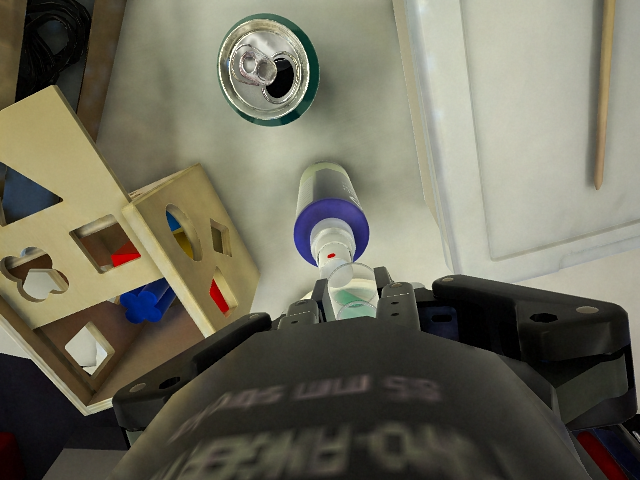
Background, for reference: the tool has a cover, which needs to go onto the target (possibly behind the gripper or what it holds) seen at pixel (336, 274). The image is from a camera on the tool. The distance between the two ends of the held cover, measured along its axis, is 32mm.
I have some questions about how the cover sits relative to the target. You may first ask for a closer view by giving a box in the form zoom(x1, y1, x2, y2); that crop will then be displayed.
zoom(310, 230, 410, 330)
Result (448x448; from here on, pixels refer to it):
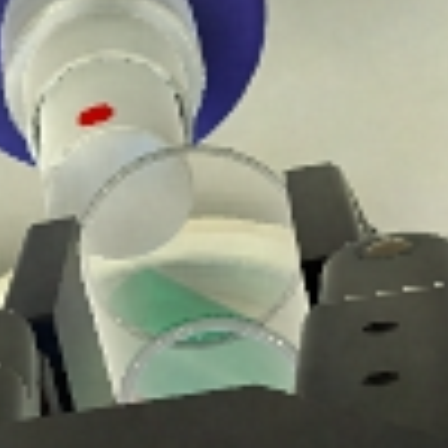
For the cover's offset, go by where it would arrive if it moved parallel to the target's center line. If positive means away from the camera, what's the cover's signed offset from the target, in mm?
+4.1 mm
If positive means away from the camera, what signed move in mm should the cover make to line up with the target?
-4.1 mm
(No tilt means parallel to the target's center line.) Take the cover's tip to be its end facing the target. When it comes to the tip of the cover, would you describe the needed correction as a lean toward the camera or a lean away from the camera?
Toward
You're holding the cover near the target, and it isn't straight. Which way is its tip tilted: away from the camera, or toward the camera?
away
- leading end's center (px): (192, 247)
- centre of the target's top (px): (119, 197)
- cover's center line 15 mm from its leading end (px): (203, 316)
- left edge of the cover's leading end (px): (79, 263)
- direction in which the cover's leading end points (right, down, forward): [0.01, -0.36, 0.93]
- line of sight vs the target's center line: 28.6 degrees
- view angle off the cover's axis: 29.0 degrees
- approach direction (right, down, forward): [-0.02, -0.39, 0.92]
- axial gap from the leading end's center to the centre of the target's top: 6.7 mm
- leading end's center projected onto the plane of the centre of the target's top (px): (186, 217)
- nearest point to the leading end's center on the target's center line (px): (123, 225)
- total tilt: 2.4 degrees
